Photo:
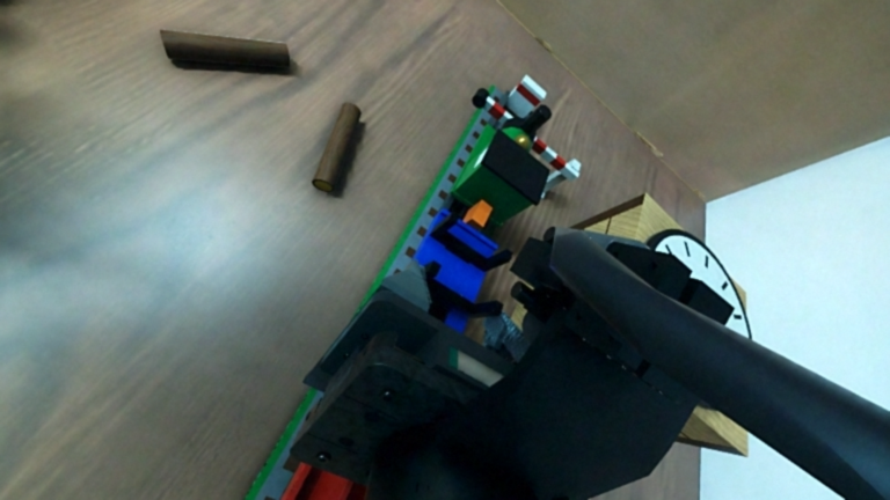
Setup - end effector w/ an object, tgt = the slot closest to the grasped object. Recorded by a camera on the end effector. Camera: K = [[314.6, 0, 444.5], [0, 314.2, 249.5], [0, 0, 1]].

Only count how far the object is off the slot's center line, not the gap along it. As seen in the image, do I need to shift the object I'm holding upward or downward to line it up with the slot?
downward
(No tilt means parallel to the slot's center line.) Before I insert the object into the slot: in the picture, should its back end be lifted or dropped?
Lifted
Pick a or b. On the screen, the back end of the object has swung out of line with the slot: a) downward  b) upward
a
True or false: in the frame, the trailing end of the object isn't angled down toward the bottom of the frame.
False
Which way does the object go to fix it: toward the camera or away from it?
Toward the camera, 5.4 mm.
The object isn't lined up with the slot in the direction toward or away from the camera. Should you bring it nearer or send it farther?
Nearer
